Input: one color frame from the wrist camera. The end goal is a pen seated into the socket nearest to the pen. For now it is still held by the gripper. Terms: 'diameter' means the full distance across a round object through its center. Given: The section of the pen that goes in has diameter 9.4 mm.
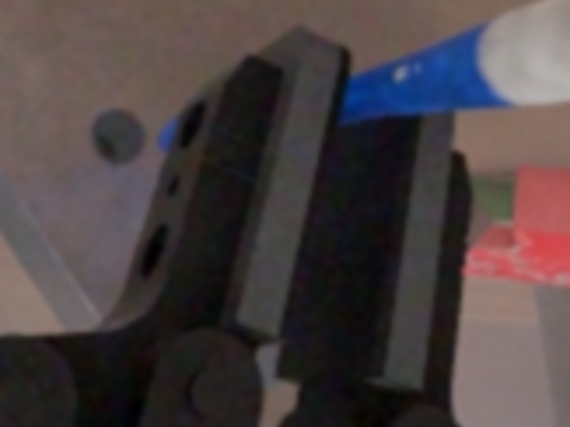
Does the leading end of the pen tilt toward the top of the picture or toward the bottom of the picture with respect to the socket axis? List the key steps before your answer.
Leading end at (160, 143)
50 mm back along its center line: (257, 121)
If it were straight, that would be at (275, 67)
The difference has a component of 55.5 px toward the bottom of the picture
At about 5.86 px/mm, that's 55.5 / 5.86 = 9.5 mm
Its rear end leans asin(9.5 / 50) = 11° that way, so its leading end points toward the top of the picture
So: Up

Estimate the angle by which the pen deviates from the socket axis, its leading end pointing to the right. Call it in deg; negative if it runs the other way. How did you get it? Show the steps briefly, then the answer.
Leading end at (160, 143)
50 mm back along its center line: (257, 121)
If it were straight, that would be at (275, 67)
The difference has a component of 15.9 px to the left
At about 5.53 px/mm, that's 15.9 / 5.53 = 2.9 mm
Its rear end leans asin(2.9 / 50) = 3° that way, so its leading end points to the right
So: +3
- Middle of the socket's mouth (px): (118, 136)
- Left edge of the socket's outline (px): (91, 132)
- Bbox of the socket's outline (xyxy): [91, 109, 145, 164]
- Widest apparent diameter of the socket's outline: 57 px
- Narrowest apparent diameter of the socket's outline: 52 px
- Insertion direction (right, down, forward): [-0.45, 0.35, 0.82]
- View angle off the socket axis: 25 degrees
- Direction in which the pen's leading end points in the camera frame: [-0.39, 0.18, 0.90]
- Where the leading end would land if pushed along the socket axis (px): (154, 147)
